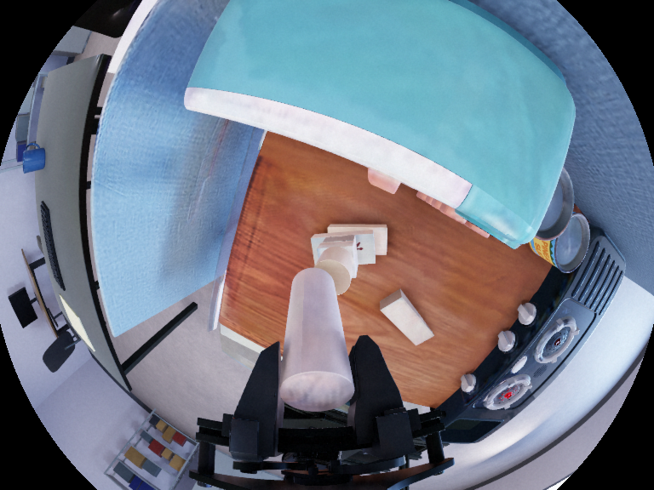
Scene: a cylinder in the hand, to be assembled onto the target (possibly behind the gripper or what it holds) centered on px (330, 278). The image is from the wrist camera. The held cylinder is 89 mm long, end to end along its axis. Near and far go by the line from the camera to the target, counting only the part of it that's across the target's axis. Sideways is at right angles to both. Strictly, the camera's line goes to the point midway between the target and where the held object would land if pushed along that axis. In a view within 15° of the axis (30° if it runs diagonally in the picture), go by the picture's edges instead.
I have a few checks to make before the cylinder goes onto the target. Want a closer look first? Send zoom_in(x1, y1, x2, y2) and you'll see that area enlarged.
zoom_in(130, 170, 380, 420)
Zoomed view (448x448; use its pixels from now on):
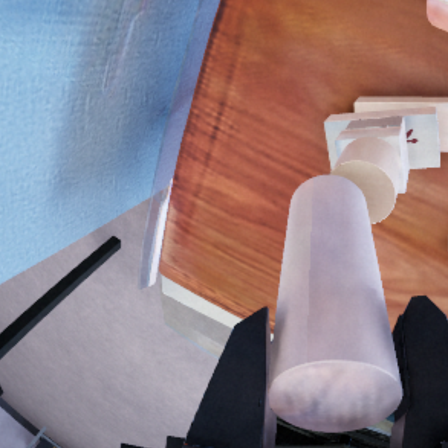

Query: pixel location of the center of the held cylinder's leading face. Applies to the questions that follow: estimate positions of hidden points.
(328,208)

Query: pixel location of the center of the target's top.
(359,194)

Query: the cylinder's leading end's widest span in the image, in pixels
76

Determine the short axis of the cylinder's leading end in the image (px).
65

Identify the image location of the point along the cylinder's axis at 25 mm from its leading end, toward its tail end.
(329,244)

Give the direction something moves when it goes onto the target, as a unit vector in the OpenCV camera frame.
[0.18, -0.32, 0.93]

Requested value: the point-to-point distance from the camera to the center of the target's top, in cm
16.8 cm

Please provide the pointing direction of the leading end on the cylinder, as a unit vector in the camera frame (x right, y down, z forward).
[-0.07, -0.33, 0.94]

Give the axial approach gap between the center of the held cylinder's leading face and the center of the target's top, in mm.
9

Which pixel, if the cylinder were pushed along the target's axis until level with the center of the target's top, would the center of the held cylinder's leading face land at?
(333,198)

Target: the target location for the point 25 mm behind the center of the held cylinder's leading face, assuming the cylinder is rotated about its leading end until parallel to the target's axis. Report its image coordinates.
(310,243)

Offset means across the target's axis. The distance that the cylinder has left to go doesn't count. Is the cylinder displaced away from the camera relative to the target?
Yes

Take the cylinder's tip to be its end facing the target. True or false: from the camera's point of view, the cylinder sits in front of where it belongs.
False

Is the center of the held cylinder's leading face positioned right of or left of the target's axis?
left

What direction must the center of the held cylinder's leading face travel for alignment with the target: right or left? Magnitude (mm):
9 mm right

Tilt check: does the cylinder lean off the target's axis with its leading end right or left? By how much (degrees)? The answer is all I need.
13.5° left

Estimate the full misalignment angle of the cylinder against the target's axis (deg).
14.4
